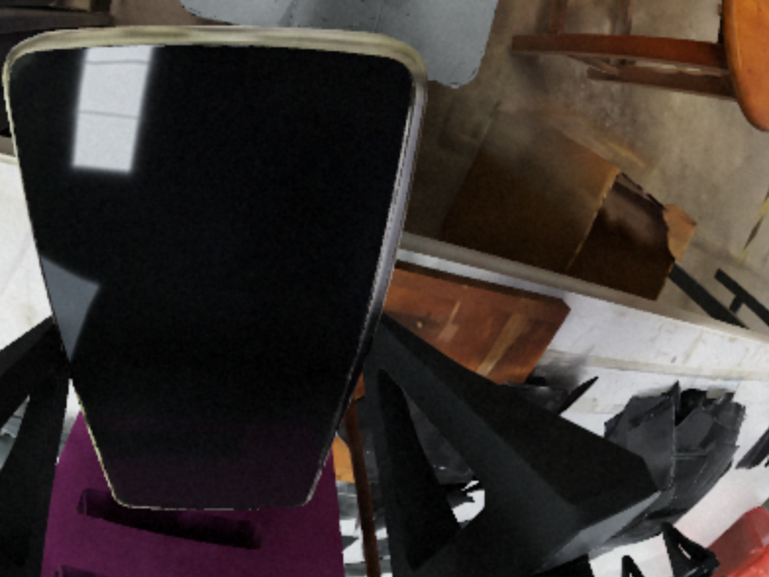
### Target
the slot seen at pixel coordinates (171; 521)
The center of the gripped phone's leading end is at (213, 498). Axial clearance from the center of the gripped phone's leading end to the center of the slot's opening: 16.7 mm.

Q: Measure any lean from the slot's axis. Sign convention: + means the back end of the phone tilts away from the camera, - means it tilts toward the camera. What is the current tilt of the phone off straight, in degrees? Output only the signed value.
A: -8
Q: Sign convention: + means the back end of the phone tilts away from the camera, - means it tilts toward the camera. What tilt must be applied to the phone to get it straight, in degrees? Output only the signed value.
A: +8
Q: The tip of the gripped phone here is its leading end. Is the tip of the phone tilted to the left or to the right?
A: The tip is tilted to the right.
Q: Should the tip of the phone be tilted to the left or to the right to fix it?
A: The tip should be tilted to the left.
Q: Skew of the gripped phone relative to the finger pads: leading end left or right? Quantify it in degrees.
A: 0°
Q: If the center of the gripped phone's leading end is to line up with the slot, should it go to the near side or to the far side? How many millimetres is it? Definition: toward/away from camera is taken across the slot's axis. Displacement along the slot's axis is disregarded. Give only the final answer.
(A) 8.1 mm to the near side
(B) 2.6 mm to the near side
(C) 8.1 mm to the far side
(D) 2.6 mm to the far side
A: A
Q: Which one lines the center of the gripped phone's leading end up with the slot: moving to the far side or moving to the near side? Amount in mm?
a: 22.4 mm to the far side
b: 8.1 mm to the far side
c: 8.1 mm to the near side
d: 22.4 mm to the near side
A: c
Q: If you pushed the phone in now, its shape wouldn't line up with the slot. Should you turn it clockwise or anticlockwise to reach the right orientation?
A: Turn it clockwise.
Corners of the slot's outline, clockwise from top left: (84, 485), (262, 522), (261, 550), (75, 512)
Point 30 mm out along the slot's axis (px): (181, 487)
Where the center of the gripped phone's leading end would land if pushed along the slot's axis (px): (205, 516)
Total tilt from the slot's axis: 12°
